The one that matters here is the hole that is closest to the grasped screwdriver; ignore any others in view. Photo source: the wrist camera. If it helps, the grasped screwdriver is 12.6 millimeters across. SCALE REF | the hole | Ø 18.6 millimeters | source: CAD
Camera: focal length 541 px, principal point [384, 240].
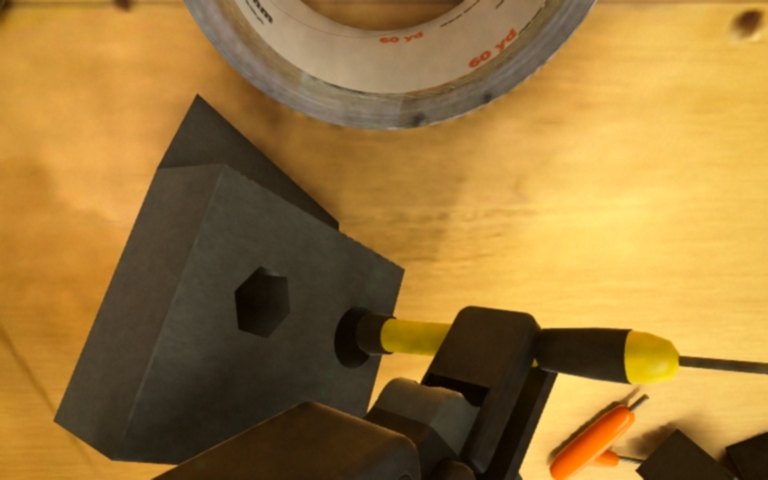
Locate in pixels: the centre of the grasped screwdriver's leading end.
[367, 333]

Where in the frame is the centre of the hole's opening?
[356, 337]

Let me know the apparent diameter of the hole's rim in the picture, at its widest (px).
64 px

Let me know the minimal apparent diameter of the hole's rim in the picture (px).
41 px

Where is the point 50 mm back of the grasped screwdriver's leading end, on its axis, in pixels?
[522, 346]

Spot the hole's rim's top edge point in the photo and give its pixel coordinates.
[362, 306]

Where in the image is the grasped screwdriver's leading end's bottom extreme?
[365, 353]

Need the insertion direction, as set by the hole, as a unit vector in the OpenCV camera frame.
[-0.77, -0.04, 0.64]

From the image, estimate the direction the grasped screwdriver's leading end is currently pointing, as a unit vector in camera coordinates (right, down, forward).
[-0.78, 0.04, 0.63]

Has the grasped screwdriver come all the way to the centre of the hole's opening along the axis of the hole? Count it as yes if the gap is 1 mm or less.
yes

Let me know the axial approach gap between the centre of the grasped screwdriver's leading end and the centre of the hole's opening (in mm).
0.6 mm

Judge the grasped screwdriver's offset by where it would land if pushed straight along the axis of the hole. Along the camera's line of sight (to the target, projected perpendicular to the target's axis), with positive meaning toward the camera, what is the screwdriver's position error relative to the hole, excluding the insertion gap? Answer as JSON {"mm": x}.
{"mm": -4.2}

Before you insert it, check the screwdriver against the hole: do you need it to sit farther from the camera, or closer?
Closer

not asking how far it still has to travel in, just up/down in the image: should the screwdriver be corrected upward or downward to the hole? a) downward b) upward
a
